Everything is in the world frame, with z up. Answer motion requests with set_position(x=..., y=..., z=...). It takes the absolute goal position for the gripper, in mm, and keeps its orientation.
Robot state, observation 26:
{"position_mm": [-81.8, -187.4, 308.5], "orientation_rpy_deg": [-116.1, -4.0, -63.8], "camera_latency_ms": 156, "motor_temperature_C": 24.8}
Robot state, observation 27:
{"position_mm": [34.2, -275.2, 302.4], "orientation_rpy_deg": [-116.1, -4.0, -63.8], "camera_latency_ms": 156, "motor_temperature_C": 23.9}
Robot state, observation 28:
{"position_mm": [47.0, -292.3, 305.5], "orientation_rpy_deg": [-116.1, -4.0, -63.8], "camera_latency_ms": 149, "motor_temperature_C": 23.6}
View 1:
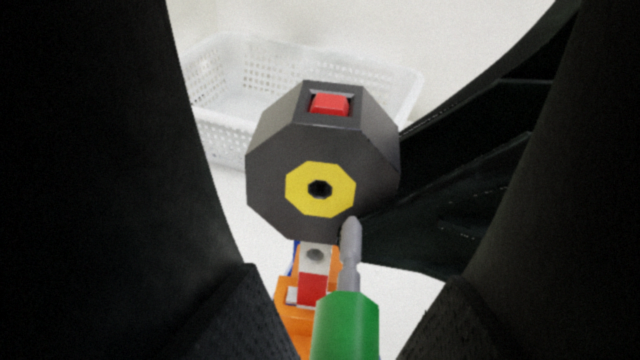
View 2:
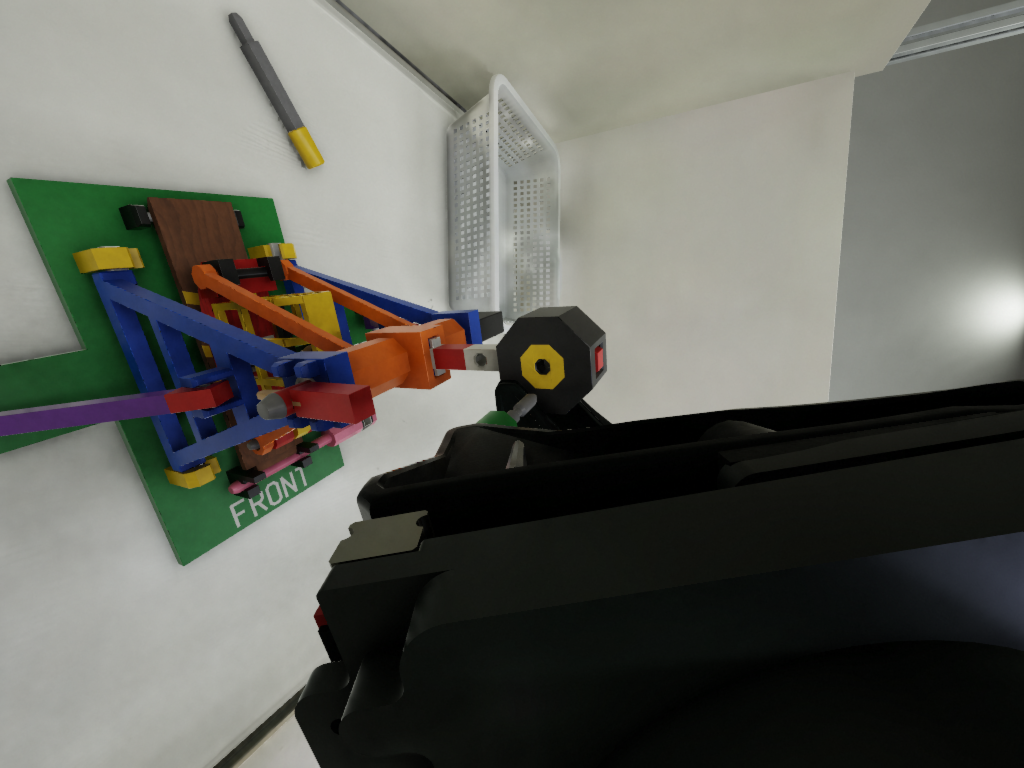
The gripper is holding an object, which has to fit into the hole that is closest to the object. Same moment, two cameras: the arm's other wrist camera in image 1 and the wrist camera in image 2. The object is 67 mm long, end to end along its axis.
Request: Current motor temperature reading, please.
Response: 23.6 C
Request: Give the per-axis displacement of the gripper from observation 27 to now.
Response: [12.8, -17.1, 3.1]
